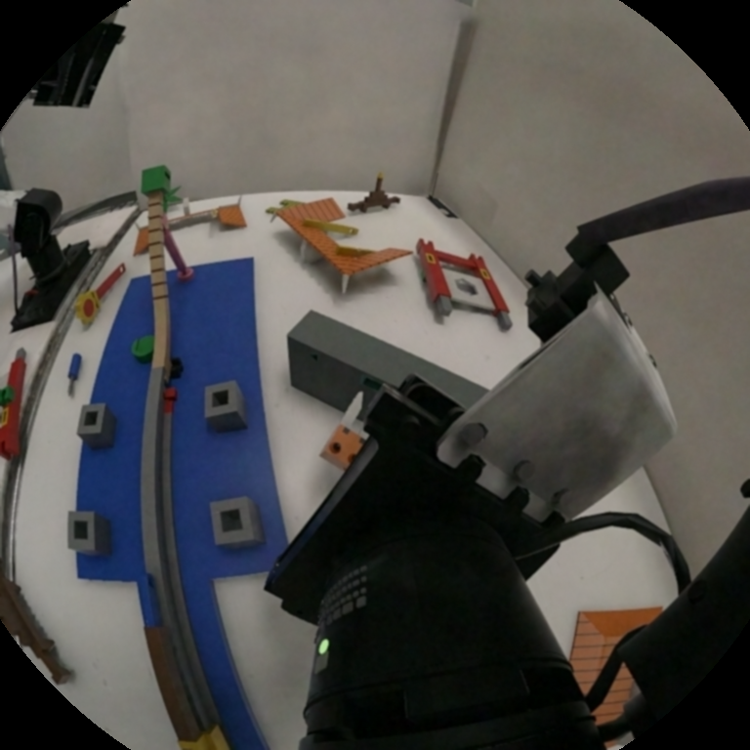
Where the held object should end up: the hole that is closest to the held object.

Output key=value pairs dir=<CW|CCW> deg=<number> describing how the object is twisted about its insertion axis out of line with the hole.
dir=CW deg=16

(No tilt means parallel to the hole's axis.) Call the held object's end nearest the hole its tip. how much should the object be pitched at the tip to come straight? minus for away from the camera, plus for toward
-5°

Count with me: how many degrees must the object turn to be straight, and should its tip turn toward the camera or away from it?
5 degrees, away from the camera.

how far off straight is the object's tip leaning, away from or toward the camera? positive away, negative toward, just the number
-5°
